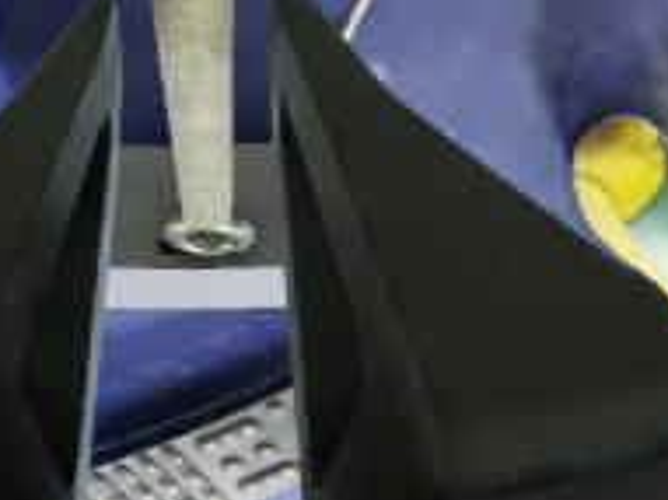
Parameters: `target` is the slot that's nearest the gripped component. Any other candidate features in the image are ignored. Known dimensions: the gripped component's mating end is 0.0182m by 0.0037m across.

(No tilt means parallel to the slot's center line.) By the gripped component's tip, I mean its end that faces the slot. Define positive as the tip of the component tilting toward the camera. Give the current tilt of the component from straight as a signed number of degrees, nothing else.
-10

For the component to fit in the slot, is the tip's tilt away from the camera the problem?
Yes

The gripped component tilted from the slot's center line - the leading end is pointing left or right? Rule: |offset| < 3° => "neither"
neither

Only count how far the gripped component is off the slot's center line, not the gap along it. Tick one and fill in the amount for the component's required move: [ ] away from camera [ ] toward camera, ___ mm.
Away from camera, 2.2 mm

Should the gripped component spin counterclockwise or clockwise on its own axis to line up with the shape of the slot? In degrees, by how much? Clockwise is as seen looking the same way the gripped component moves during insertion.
2° counterclockwise

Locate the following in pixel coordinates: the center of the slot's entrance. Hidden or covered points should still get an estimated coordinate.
(200, 246)

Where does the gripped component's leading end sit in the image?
(209, 248)

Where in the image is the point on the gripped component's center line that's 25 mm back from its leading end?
(206, 206)

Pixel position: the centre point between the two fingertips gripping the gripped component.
(194, 25)

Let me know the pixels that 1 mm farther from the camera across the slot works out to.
3.8

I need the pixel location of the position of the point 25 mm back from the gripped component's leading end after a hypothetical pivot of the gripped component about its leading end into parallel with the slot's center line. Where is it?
(207, 187)

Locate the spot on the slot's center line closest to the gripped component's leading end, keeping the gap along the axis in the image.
(200, 240)

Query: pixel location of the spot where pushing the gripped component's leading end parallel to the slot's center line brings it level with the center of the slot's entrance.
(209, 253)

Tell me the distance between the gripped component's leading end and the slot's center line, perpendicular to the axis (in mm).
2.8
